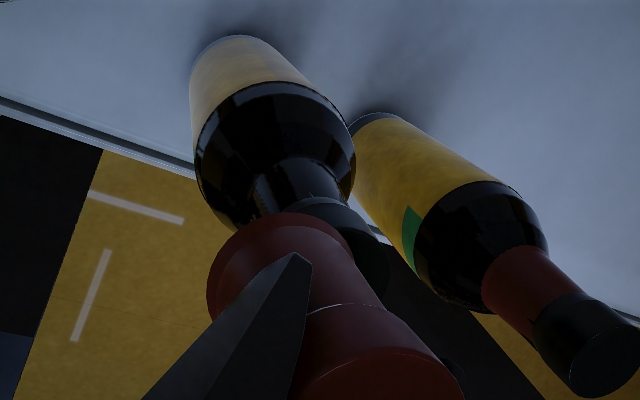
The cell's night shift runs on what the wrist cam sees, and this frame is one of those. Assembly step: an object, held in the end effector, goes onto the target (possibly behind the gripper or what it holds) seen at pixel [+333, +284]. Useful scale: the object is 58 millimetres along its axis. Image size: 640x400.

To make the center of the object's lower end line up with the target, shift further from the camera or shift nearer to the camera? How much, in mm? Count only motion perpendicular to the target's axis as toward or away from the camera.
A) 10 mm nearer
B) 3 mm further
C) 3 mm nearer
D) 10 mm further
D
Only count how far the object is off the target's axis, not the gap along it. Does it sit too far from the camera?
No.
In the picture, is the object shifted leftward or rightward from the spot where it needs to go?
It's shifted leftward.
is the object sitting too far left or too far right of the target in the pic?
too far left
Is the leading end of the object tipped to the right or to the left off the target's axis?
Left
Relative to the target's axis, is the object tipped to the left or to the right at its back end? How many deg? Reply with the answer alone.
6 degrees right
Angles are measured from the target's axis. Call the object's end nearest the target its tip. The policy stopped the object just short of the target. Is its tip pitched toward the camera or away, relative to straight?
Its tip is pitched away from the camera.
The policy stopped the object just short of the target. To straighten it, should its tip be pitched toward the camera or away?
Its tip should be pitched toward the camera.
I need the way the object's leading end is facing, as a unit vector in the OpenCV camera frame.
[-0.30, -0.25, 0.92]
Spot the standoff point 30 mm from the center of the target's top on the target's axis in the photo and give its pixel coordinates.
(371, 358)
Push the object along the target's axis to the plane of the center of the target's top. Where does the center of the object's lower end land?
(279, 272)
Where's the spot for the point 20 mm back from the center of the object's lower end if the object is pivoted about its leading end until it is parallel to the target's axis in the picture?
(302, 339)
